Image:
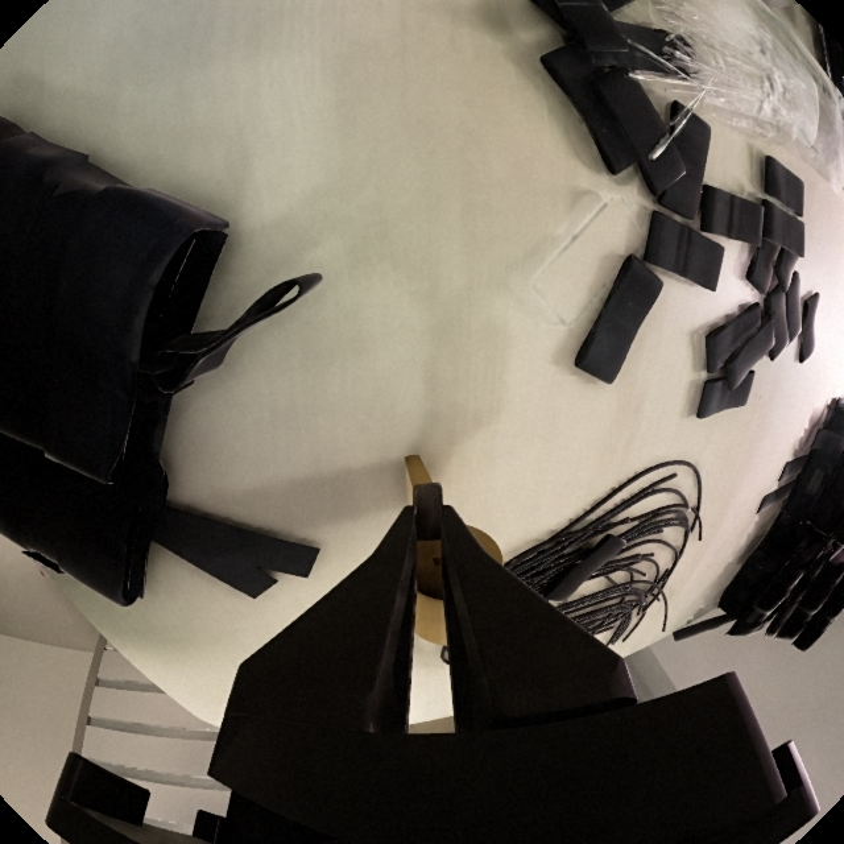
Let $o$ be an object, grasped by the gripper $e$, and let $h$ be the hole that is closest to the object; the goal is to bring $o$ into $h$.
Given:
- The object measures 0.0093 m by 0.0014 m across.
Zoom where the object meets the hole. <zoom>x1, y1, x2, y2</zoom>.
<zoom>360, 470, 500, 610</zoom>
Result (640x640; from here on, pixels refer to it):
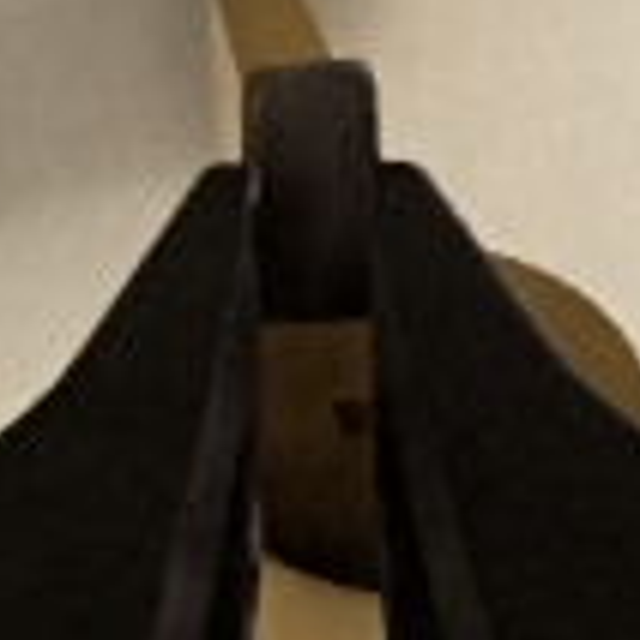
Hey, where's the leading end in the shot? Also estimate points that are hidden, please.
[314, 316]
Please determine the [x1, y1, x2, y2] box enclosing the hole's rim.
[332, 371, 501, 438]
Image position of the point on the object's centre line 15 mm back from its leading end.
[306, 135]
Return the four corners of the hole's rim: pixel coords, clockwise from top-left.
[332, 403], [486, 371], [501, 404], [344, 438]
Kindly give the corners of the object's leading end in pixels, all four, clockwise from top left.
[246, 312], [382, 306], [383, 319], [245, 325]
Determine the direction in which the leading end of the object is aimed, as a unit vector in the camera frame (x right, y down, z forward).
[0.04, 0.92, 0.38]
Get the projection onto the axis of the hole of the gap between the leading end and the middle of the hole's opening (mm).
7.5
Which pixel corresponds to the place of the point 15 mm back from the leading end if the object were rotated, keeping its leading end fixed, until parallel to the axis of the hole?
[309, 153]
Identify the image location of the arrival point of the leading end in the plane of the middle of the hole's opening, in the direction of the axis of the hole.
[316, 386]
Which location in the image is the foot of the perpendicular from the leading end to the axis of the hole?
[419, 333]
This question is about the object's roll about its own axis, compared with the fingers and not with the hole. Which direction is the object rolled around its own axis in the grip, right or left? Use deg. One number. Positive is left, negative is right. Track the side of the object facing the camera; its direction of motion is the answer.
-1
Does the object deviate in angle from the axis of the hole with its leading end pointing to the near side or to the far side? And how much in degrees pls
7 degrees to the near side
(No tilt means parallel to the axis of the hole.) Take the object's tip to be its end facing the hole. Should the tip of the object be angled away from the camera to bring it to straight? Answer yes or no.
yes
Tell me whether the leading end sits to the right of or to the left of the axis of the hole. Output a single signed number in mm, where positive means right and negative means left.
-7.0
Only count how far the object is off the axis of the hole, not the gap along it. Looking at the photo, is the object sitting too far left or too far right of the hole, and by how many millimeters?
Too far left, 7.0 mm
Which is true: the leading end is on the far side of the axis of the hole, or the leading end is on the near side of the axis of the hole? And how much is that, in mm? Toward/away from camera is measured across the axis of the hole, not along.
1.7 mm to the far side
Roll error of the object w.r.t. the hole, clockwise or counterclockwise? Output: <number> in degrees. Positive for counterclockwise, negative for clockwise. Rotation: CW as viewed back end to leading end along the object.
-12
